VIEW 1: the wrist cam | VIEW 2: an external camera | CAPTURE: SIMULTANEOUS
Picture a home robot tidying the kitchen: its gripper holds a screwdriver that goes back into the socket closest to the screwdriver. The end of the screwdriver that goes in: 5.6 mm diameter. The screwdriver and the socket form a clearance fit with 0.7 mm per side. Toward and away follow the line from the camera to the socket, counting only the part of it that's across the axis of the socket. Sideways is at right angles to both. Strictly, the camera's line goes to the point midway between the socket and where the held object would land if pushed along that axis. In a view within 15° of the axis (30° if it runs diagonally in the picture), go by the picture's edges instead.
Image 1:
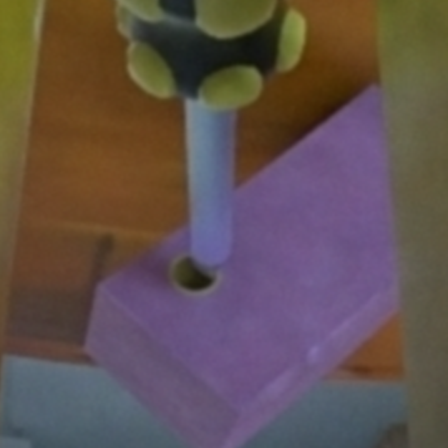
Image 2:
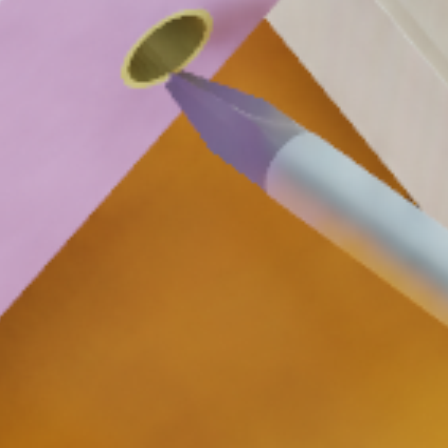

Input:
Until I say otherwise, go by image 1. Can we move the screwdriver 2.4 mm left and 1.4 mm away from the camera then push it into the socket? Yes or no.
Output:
No. Swing the screwdriver's back end 5 degrees right and 13 degrees away from the camera, pivoting on its leading end. Then make that move, and slide it straight in.
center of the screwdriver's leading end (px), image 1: (211, 274)
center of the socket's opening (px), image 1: (194, 273)
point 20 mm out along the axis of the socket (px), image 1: (213, 213)
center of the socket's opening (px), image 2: (166, 48)
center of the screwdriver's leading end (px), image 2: (173, 78)
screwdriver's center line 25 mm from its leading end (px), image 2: (408, 249)
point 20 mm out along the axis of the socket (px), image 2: (320, 235)
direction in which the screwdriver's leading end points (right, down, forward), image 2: [-0.66, -0.50, 0.56]
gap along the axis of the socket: 3.6 mm
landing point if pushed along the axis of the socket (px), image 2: (145, 44)
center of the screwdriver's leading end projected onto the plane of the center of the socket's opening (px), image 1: (207, 284)
